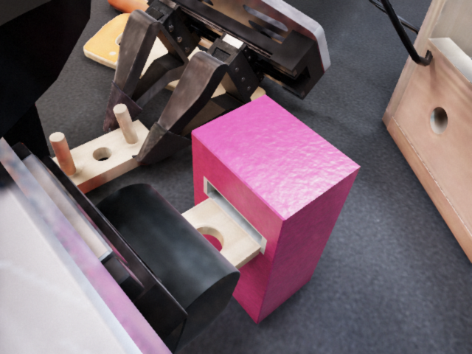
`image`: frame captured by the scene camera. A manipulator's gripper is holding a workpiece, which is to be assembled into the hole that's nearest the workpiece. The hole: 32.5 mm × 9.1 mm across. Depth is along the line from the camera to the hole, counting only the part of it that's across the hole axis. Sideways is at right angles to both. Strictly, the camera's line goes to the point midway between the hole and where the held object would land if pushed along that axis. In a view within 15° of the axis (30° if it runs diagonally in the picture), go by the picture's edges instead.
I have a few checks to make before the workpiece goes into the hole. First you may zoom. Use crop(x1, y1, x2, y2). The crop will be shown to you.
crop(180, 160, 330, 310)
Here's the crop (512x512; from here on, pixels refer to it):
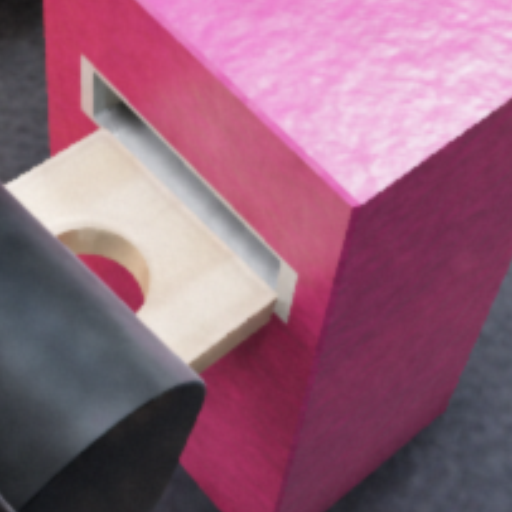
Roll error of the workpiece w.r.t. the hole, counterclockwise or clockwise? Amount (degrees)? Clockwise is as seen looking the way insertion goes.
1.7 degrees clockwise
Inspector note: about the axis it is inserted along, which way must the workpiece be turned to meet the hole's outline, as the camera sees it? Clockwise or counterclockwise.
counterclockwise
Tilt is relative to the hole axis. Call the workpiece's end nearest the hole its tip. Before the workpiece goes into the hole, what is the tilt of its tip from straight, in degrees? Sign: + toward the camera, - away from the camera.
-5.5°
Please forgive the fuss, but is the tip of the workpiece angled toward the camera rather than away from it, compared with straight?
No
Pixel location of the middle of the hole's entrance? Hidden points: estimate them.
x=180, y=184
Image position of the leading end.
x=186, y=220
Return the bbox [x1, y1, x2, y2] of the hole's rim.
[93, 70, 281, 305]
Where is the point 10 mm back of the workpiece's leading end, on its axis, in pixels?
x=117, y=266
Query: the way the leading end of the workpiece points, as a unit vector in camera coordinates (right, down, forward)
[0.73, -0.43, 0.53]
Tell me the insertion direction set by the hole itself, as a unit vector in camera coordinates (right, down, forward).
[0.77, -0.46, 0.44]
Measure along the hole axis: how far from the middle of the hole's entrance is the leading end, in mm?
1.9 mm
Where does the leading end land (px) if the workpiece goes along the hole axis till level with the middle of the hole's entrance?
x=199, y=211
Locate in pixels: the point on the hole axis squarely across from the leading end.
x=166, y=193
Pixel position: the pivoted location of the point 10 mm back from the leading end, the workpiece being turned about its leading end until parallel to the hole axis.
x=114, y=267
